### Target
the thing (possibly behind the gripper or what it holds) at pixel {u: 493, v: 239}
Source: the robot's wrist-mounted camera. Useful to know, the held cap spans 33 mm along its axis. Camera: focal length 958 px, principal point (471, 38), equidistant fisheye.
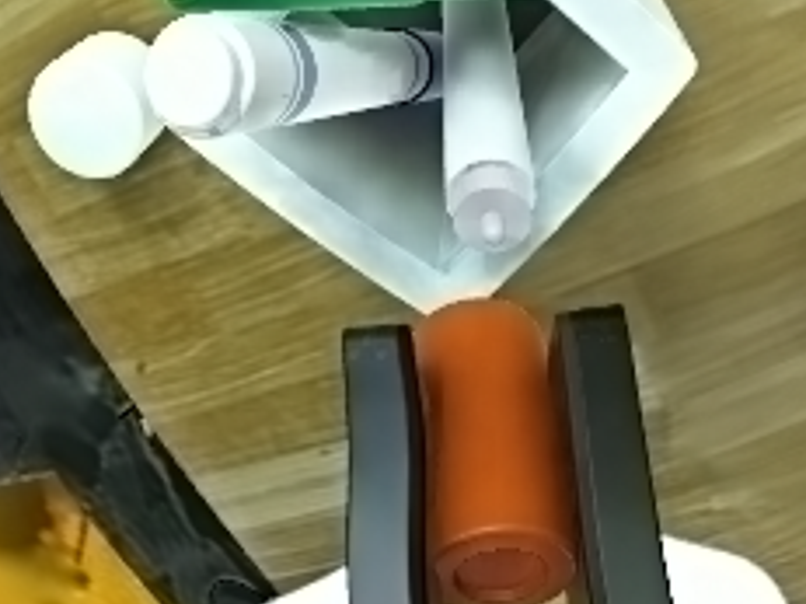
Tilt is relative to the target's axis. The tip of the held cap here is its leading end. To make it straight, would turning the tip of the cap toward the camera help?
No

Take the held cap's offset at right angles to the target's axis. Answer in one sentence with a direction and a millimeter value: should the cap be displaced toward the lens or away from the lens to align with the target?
It should be displaced 2 mm away from the lens.

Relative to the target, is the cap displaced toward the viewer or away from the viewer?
Toward the viewer

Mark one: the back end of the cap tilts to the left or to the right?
right

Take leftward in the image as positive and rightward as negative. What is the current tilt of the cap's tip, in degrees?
6°

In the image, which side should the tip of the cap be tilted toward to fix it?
Right

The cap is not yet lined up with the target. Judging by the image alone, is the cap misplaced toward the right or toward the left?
Toward the left

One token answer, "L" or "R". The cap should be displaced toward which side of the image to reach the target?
R

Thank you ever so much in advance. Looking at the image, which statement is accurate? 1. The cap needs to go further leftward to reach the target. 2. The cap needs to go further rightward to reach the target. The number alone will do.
2
